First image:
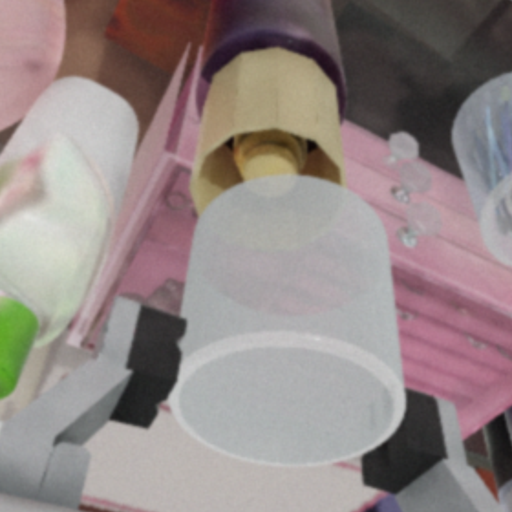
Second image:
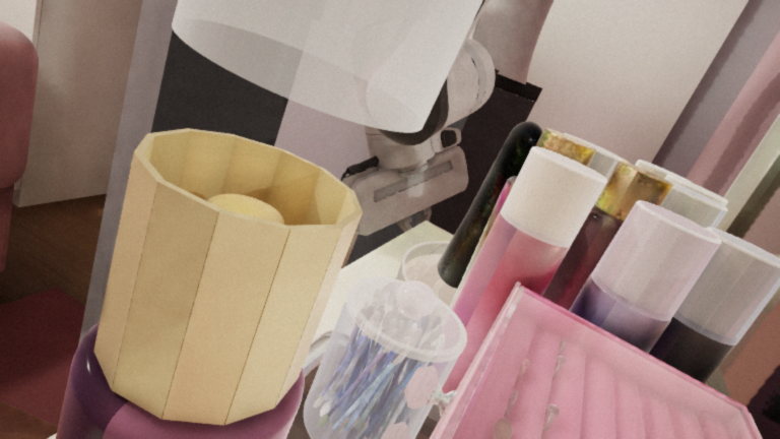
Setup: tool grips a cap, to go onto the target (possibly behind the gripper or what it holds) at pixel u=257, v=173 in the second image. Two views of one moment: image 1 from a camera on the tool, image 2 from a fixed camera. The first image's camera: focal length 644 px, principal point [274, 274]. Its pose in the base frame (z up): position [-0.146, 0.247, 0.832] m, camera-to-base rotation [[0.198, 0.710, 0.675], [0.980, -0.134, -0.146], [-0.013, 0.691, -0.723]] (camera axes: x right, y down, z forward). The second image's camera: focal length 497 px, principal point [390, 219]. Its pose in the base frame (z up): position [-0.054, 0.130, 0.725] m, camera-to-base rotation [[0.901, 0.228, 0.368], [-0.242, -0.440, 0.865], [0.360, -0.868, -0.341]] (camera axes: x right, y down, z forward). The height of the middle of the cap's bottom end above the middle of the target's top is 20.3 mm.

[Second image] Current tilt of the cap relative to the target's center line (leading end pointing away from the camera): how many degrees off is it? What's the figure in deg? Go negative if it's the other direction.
+2
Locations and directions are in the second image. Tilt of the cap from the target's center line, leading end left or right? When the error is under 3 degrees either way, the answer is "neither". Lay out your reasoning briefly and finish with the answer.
Leading end at [307, 74]
10 mm back along its center line: [325, 23]
If it were straight, that would be at [323, 22]
The difference has a component of 2.5 px right
At about 5.6 px/mm, that's 2.5 / 5.6 = 0.4 mm
Its rear end leans asin(0.4 / 10) = 2° that way, so its leading end points left
So: neither
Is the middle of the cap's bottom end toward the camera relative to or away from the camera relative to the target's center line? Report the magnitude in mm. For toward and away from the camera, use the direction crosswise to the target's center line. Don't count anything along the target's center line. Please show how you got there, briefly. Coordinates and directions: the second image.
The second image: leading end at [307, 74], target at [257, 173]
The first image: leading end at [290, 252], target at [269, 193]
Let g be the gap along the axis, d the offset away from the second image's camera, and s the offset to the right in the second image
s ≈ 3.4 mm
In the second image it looks 20.8 mm out along the axis: 0.94 g + 0.34 d - 0.01 s = 20.8
In the first image it looks 5.6 mm across the axis (right is positive): 0.99 d + 0.1 s = 5.6
Solving: g = 20.2 mm, d = 5.3 mm
So: 5.3 mm away
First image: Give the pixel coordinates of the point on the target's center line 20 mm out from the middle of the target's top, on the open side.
[268, 242]
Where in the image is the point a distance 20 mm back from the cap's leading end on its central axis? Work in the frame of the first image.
[287, 313]
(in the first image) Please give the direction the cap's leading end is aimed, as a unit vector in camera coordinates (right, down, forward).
[0.05, -0.72, 0.69]
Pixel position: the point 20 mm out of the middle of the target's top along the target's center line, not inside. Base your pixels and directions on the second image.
[287, 73]
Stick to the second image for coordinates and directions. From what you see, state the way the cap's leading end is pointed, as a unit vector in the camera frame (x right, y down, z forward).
[-0.41, 0.84, 0.36]
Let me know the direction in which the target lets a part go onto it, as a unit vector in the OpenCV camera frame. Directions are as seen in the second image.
[-0.36, 0.87, 0.34]
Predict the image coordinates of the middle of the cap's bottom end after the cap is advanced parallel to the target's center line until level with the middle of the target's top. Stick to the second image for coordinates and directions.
[277, 170]
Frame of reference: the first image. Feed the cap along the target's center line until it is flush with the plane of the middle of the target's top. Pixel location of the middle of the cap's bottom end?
[289, 202]
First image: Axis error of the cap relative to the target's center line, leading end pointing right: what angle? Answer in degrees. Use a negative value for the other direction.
+2
